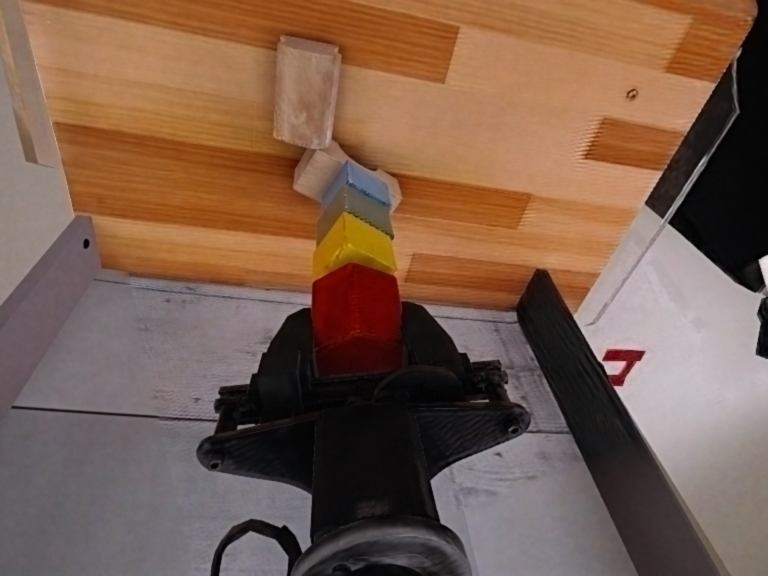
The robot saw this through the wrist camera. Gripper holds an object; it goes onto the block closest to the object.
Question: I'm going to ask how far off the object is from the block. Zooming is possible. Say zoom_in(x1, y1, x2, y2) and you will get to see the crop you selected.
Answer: zoom_in(250, 170, 460, 380)
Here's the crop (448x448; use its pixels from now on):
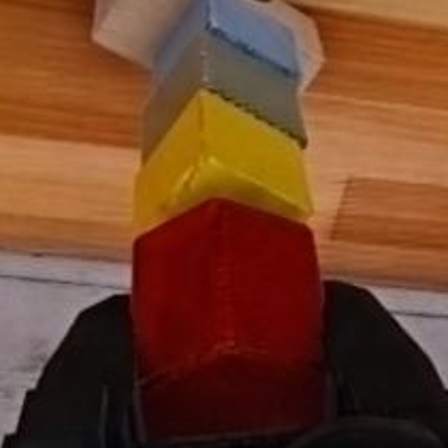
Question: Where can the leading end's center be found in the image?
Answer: [225, 269]
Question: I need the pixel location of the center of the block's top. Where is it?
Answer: [222, 233]
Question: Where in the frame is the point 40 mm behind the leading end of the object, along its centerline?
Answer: [237, 419]
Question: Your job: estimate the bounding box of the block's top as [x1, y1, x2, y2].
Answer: [130, 155, 315, 302]
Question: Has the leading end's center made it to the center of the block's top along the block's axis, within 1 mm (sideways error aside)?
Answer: No
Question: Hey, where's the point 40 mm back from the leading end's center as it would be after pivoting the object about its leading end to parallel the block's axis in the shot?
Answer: [237, 408]
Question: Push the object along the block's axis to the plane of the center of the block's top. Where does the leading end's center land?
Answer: [224, 254]
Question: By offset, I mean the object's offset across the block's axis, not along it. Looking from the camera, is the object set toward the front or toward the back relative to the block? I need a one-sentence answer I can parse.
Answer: It is set toward the back.
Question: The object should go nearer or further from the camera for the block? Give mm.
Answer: Nearer, 5.9 mm.
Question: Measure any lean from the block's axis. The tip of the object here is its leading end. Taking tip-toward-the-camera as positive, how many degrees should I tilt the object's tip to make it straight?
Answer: -5 degrees
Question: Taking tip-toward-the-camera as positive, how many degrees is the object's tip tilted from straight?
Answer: 5 degrees
